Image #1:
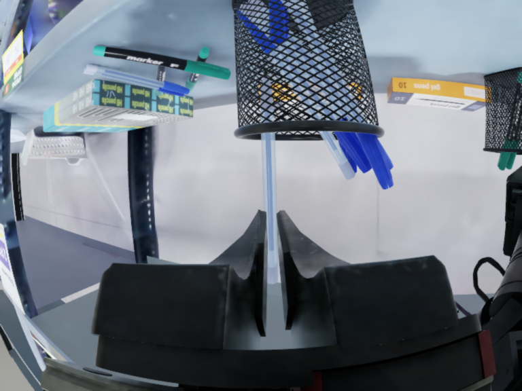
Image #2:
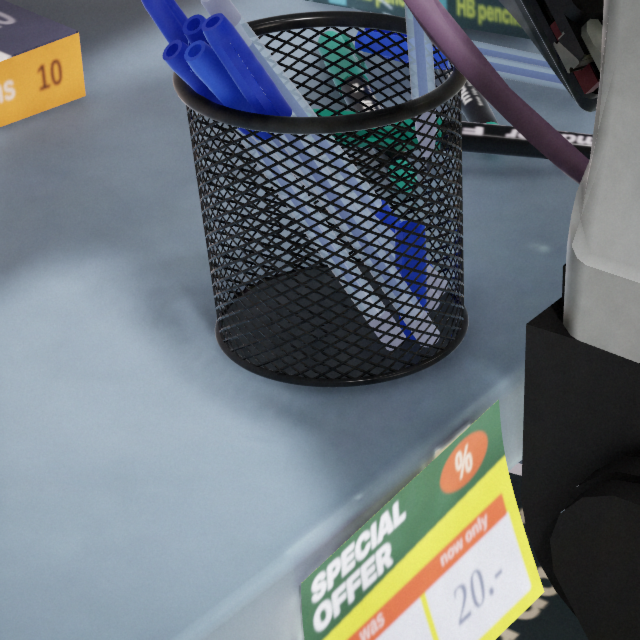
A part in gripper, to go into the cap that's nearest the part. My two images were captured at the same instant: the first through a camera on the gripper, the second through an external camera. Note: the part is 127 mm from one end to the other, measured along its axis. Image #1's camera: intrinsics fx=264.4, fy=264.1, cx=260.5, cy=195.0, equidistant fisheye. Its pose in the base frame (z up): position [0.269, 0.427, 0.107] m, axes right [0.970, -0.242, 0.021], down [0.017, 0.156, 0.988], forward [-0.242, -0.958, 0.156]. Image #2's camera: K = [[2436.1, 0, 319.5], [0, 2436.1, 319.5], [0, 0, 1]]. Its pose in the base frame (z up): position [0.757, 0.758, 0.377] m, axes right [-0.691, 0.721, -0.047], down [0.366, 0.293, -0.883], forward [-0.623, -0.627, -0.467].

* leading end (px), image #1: (265, 67)
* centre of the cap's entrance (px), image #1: (278, 41)
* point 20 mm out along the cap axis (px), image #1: (279, 73)
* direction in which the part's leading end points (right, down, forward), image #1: [-0.04, -0.98, -0.21]
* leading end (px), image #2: (429, 173)
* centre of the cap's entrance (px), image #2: (410, 225)
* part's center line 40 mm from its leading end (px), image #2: (420, 52)
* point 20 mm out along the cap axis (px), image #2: (408, 168)
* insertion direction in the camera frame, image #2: [0.05, 0.88, 0.47]
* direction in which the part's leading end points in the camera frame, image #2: [0.09, 0.90, 0.43]
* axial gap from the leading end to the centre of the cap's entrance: 16 mm
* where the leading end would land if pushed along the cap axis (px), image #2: (430, 219)
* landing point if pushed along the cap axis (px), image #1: (264, 41)

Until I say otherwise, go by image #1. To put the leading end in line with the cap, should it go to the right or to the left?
right

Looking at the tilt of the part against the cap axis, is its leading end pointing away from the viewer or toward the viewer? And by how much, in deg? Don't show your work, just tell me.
toward, 3°

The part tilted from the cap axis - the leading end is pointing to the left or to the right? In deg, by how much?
left, 1°

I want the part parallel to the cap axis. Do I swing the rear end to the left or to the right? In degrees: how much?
left, 1°

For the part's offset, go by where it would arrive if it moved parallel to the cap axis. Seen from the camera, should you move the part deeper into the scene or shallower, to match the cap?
Deeper

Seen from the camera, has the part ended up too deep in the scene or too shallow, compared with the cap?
Too shallow
